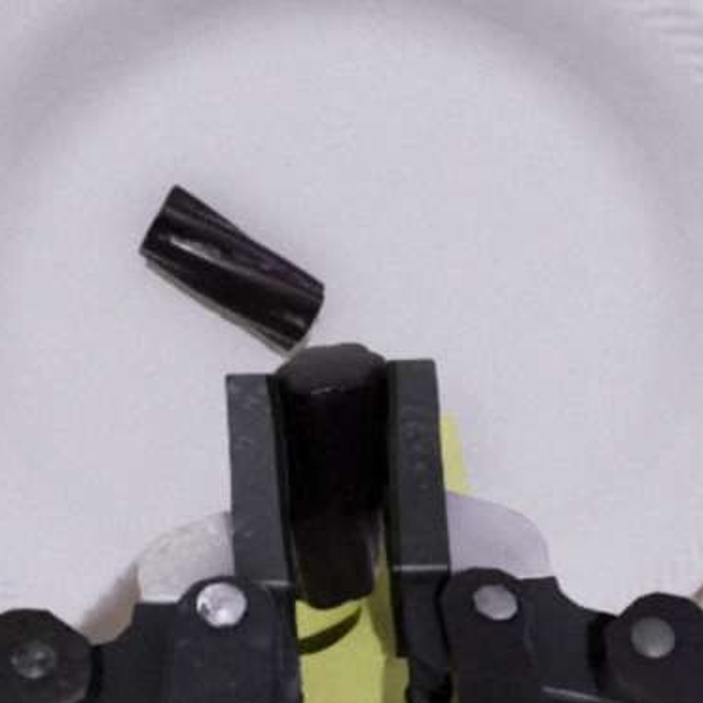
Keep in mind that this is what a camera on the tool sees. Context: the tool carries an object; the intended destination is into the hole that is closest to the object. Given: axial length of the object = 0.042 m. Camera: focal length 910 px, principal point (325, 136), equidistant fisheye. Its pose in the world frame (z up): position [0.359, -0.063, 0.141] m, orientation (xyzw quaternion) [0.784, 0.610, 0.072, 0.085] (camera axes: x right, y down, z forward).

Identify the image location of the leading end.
(332, 583)
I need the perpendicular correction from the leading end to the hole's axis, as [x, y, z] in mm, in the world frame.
[0.0, -5.6, 0.7]
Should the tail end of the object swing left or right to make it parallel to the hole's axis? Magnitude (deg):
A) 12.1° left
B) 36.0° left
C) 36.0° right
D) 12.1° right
A
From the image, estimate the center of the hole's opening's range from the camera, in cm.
15.8 cm
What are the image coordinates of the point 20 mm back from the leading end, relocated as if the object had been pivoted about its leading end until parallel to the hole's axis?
(300, 489)
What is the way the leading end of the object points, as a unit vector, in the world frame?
[0.98, -0.21, 0.01]
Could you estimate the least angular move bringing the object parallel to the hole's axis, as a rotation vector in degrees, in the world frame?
[0, 0, 12]
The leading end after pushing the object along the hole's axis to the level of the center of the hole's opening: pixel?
(340, 608)
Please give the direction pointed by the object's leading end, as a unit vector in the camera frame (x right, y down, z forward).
[0.03, 0.98, 0.22]
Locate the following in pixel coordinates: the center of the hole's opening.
(307, 617)
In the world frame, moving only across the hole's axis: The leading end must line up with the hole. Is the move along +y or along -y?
-y
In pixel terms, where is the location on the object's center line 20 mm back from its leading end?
(328, 486)
